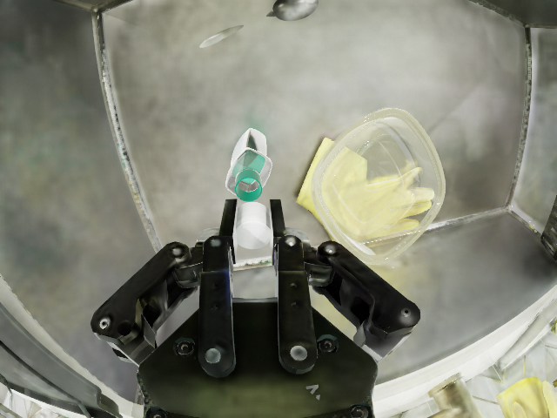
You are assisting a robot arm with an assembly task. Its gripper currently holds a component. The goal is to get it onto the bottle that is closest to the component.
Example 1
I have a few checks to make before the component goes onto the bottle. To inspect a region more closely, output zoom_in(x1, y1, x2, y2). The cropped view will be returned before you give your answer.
zoom_in(190, 160, 300, 270)
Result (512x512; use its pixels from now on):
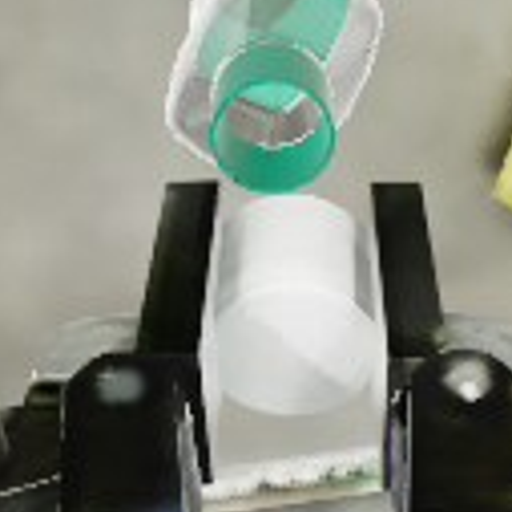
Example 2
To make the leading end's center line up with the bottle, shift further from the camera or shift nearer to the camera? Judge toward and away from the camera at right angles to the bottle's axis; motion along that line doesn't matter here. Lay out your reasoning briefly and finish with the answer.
Leading end at (290, 261), bottle at (272, 137)
Gap along the axis ≈ 31.1 mm
Pushed straight on, it lands at (286, 164)
Its miss has a component of 27.1 px further from the camera
Scale that way ≈ 5.69 px/mm
Offset = 27.1 / 5.69 = 4.8 mm
Answer: nearer
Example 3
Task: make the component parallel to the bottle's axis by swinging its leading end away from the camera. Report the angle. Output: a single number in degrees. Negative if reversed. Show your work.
Leading end at (290, 261)
10 mm back along its center line: (291, 309)
If it were straight, that would be at (291, 300)
The difference has a component of 9.6 px further from the camera
At about 6.51 px/mm, that's 9.6 / 6.51 = 1.5 mm
Its tail end leans asin(1.5 / 10) = 9° that way, so its leading end points nearer to the camera
Answer: +9
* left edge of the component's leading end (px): (207, 263)
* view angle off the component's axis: 39°
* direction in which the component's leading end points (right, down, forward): [-0.10, -0.60, 0.79]
